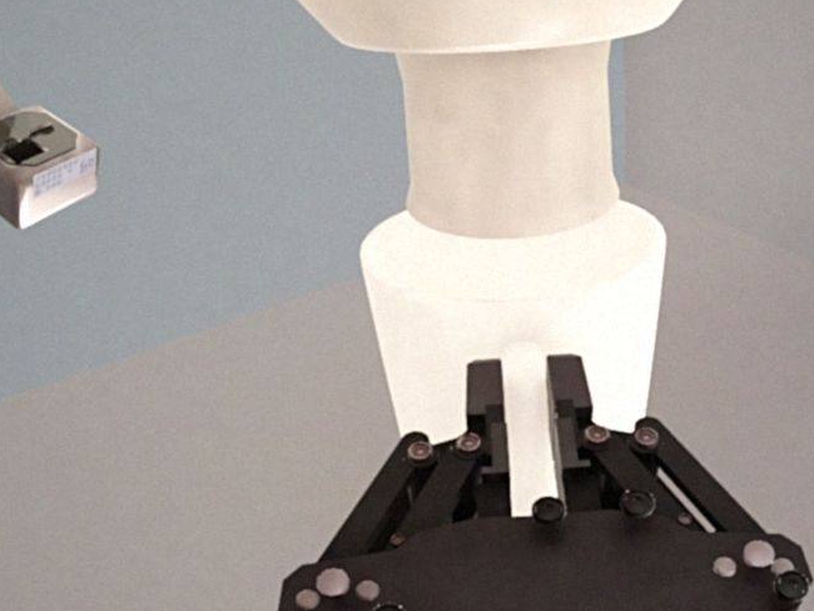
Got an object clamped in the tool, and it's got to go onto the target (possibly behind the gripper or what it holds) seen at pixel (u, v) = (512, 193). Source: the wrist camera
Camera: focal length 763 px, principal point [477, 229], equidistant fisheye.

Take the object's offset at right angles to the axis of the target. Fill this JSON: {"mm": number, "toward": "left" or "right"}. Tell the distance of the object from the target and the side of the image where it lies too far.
{"mm": 0.7, "toward": "left"}
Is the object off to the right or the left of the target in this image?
The left
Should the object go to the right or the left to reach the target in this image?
The right
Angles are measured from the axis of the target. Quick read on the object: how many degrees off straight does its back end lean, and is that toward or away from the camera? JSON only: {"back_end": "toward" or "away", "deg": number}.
{"back_end": "toward", "deg": 4}
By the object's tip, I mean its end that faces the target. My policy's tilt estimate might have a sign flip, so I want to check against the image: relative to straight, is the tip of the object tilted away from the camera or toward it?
The tip is tilted away from the camera.
